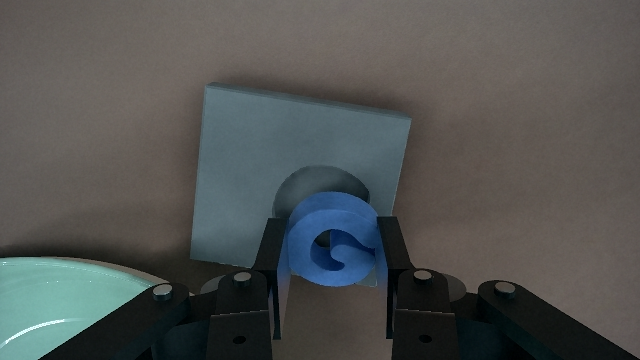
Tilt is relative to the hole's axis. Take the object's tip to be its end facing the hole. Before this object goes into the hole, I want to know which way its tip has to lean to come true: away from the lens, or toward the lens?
Away from the lens

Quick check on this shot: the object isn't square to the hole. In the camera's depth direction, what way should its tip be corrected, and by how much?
Away from the camera, 12°

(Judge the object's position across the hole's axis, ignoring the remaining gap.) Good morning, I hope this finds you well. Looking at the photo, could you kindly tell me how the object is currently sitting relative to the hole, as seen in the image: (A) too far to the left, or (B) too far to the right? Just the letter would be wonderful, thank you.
B

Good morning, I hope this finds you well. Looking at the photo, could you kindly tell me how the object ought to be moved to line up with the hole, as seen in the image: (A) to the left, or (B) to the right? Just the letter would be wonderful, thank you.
A

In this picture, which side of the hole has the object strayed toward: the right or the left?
It has strayed toward the right.

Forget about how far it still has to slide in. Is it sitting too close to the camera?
No

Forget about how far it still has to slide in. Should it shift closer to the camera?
Yes

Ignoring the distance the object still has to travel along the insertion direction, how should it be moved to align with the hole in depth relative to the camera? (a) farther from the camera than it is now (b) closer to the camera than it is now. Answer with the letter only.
b
